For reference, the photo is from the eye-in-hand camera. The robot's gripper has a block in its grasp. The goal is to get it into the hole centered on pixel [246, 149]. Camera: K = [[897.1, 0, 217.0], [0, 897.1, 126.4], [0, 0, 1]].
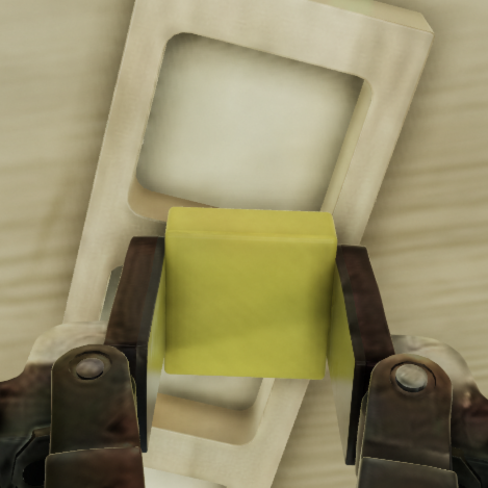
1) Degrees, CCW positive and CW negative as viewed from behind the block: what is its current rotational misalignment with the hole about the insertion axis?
13°
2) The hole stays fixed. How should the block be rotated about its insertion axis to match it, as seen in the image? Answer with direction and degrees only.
clockwise 13 degrees
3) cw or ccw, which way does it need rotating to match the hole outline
cw
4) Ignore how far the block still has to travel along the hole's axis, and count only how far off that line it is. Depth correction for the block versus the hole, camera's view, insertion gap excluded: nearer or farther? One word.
nearer
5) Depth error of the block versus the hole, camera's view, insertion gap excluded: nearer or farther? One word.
farther
